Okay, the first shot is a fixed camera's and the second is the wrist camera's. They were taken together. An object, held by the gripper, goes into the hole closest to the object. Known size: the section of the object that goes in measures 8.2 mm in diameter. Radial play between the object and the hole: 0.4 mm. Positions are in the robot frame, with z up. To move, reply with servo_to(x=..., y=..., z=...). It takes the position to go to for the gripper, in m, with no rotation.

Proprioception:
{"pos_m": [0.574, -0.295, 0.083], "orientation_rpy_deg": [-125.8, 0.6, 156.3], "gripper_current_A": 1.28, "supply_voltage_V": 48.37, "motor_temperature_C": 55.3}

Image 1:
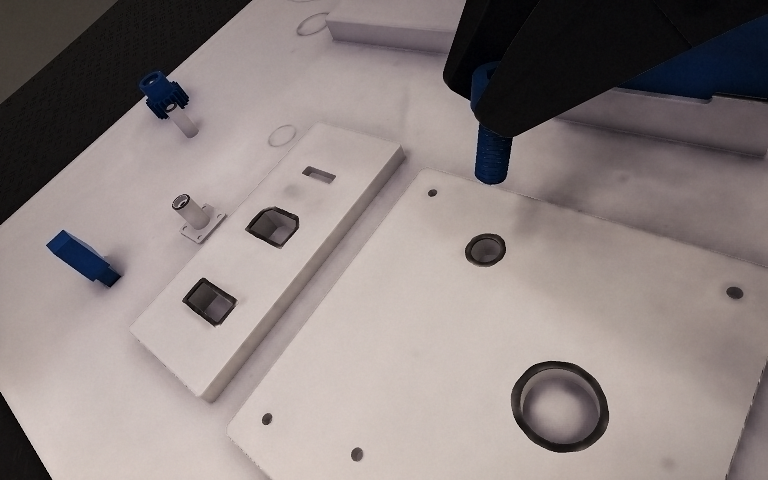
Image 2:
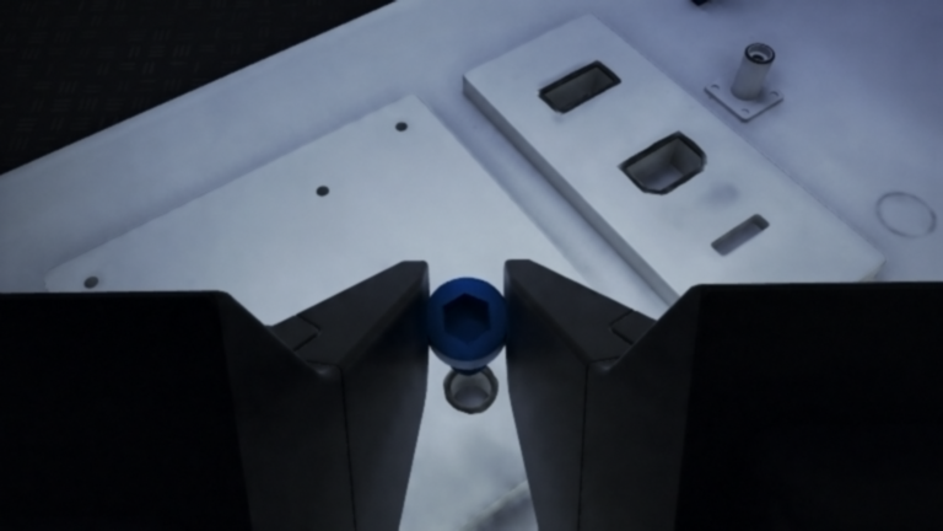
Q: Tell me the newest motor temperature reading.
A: 55.3 C
